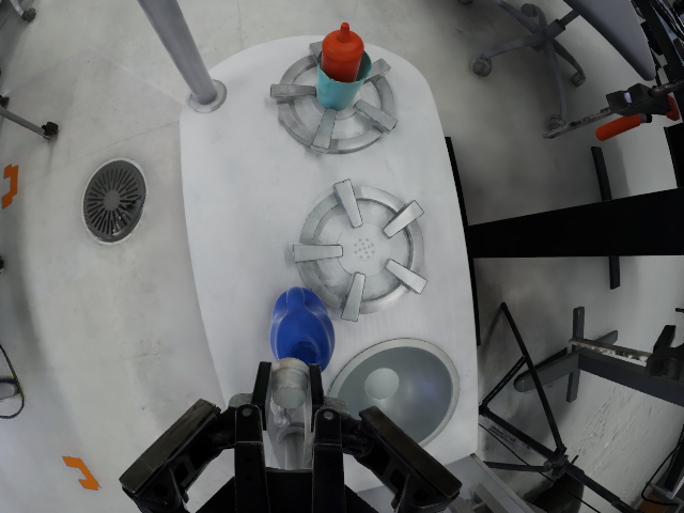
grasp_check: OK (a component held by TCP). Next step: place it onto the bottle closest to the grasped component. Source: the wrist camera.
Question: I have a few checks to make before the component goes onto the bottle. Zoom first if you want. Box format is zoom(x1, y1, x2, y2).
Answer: zoom(250, 300, 360, 410)
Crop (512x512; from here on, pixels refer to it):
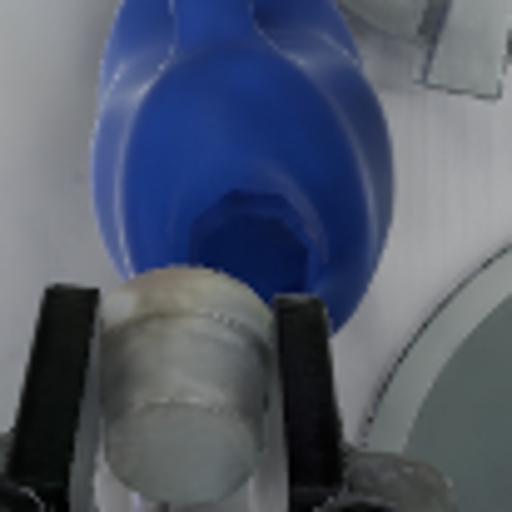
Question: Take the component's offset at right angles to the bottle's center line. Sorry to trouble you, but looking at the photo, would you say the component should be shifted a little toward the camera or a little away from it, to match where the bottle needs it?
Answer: toward
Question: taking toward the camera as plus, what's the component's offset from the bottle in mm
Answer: -4.6 mm
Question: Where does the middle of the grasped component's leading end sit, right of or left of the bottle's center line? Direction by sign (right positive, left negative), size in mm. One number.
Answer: -9.8
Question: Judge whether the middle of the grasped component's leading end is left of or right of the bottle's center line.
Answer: Left
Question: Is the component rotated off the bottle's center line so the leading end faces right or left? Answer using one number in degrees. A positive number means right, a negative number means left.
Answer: 2
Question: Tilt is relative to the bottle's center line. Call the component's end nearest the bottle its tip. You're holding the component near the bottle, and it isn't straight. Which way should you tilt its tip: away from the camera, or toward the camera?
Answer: away
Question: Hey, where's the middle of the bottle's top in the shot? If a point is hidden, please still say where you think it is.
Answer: (253, 268)
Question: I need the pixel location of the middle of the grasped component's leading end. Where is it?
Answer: (185, 336)
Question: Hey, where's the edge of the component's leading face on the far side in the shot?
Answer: (191, 403)
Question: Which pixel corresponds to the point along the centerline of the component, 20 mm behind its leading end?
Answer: (180, 435)
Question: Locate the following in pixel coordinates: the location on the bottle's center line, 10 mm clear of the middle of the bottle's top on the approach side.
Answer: (255, 291)
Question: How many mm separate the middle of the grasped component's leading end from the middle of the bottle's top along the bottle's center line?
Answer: 14.6 mm
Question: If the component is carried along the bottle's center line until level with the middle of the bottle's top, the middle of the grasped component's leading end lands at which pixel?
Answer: (186, 299)
